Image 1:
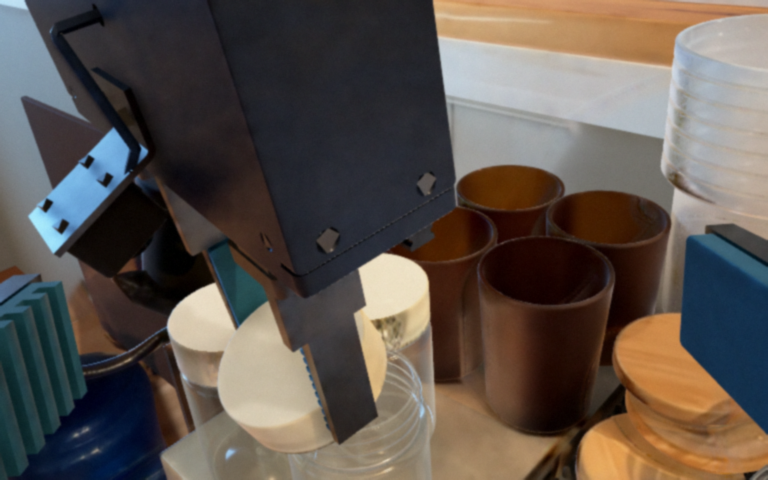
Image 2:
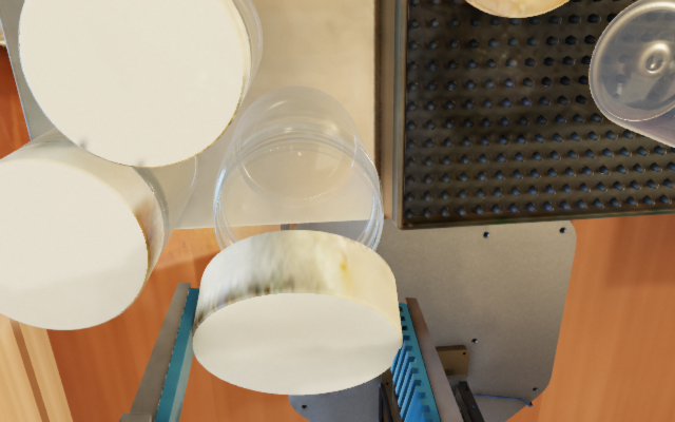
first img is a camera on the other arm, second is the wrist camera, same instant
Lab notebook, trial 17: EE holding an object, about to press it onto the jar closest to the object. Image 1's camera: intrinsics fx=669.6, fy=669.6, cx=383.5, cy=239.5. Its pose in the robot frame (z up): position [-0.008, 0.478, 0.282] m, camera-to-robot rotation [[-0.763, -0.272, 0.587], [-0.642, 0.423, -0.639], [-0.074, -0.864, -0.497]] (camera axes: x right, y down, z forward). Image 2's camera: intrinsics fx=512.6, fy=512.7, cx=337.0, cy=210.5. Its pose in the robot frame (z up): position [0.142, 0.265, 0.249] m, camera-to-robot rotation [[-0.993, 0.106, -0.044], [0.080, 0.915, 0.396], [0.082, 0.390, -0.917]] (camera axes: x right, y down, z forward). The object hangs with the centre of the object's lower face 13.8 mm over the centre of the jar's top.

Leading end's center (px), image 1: (314, 378)
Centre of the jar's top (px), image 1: (351, 383)
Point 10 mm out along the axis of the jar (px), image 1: (348, 364)
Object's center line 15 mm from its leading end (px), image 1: (295, 358)
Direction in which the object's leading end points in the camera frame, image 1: [0.38, 0.64, 0.66]
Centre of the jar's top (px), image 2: (299, 225)
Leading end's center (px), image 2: (299, 292)
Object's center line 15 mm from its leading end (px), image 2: (298, 334)
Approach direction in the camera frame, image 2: [-0.08, -0.39, 0.92]
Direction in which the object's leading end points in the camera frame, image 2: [-0.03, -0.73, 0.68]
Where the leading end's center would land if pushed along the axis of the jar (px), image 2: (298, 270)
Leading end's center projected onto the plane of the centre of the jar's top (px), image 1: (318, 405)
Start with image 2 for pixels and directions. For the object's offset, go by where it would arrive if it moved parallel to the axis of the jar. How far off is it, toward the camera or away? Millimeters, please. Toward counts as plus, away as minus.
-17 mm
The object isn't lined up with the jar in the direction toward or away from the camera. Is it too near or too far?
Too far
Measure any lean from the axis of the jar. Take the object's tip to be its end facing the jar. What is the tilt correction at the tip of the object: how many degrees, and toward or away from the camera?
24° away from the camera
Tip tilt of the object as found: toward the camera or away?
As found, the tip is tilted 24° toward the camera.
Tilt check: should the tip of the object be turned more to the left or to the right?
left
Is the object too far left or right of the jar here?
left
